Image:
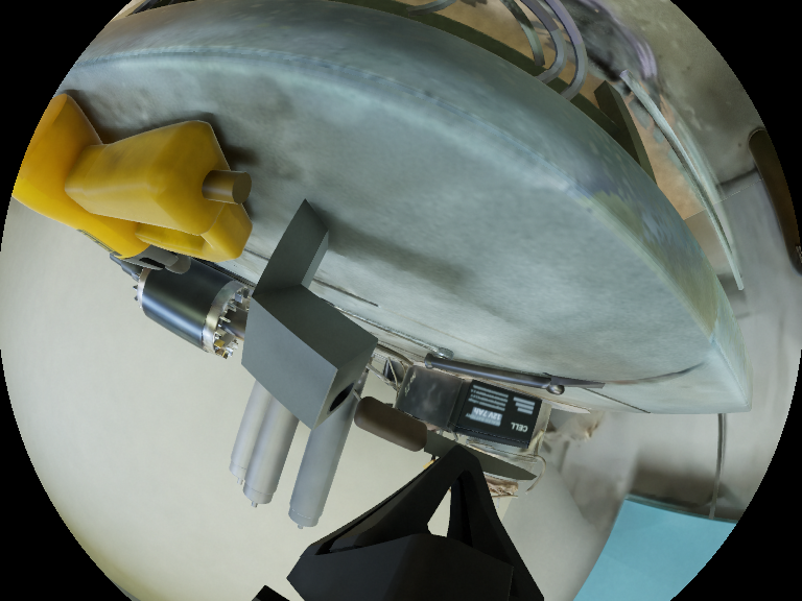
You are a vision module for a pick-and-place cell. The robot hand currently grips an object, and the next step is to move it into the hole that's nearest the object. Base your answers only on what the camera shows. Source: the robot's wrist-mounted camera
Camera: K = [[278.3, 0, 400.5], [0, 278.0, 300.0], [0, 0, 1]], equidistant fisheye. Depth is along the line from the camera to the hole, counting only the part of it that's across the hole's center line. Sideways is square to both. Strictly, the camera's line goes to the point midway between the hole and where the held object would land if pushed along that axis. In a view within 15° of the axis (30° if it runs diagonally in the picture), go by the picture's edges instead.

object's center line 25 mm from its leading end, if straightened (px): (409, 443)
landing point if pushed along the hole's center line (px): (341, 395)
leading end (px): (357, 407)
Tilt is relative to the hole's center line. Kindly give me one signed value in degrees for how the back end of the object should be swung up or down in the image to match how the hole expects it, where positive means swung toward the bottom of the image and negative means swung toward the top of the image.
+9.1°
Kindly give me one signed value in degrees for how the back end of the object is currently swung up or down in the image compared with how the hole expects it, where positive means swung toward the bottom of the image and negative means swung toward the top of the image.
-9.1°
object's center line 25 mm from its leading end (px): (409, 432)
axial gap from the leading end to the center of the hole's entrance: 0.0084 m
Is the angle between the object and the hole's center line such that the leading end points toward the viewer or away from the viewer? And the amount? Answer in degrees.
22.5° toward
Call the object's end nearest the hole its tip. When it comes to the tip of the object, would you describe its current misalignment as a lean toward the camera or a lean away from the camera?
Toward
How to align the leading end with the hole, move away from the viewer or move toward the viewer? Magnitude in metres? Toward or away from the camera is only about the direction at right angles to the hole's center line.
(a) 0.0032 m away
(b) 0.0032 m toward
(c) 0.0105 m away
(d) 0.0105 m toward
a
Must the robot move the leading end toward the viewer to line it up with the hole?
no
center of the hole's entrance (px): (341, 397)
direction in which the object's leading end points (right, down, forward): [-0.83, -0.53, -0.18]
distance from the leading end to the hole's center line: 0.0032 m
